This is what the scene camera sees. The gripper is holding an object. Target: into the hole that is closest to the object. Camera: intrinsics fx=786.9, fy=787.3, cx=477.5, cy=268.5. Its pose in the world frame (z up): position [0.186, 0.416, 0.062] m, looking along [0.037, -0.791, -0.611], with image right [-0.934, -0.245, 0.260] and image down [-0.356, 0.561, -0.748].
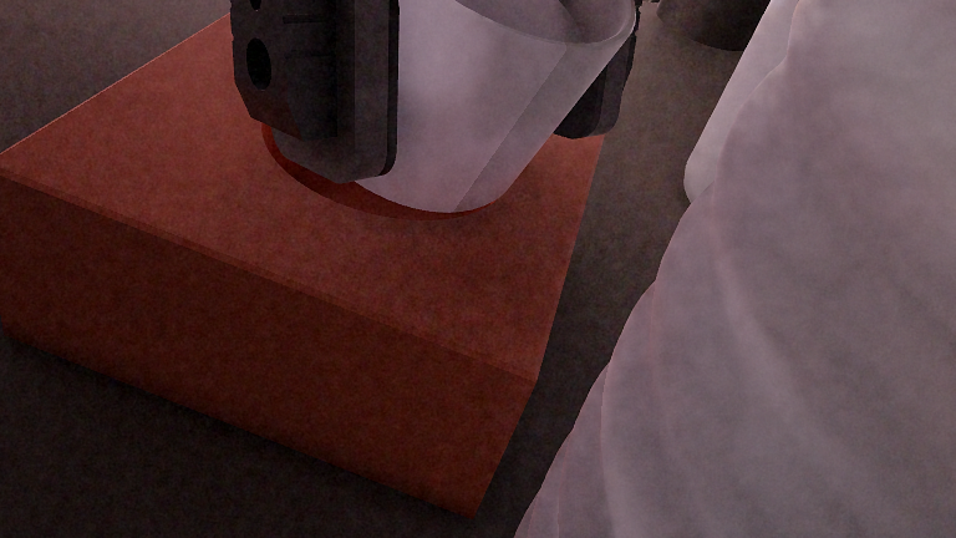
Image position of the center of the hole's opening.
[390, 142]
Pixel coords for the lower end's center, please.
[411, 125]
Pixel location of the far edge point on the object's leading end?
[428, 62]
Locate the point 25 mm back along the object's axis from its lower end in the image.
[470, 4]
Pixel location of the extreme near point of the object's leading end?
[390, 203]
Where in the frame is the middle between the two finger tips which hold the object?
[458, 109]
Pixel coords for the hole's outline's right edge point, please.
[511, 172]
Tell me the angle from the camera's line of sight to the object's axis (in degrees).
53 degrees
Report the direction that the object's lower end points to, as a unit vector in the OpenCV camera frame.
[-0.41, 0.60, 0.69]
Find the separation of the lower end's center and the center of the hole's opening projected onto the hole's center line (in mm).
5.6 mm
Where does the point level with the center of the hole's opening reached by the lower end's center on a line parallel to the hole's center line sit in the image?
[404, 153]
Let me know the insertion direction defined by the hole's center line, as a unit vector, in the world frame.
[0.00, 0.00, -1.00]
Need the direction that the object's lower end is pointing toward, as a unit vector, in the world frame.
[0.20, -0.11, -0.97]
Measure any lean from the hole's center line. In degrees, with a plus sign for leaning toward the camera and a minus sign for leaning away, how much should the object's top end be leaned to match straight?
-9°
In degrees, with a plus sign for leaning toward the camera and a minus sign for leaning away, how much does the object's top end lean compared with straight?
+9°
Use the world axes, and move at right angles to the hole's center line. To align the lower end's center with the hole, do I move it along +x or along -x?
+x
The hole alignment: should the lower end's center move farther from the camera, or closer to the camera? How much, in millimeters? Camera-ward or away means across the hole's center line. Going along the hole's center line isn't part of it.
Farther, 2.4 mm
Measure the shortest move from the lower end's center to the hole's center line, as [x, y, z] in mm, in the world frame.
[3.3, -1.8, 0.0]
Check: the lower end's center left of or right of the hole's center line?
Right
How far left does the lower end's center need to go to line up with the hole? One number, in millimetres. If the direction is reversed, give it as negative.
2.8
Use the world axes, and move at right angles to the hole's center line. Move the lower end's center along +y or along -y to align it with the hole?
-y
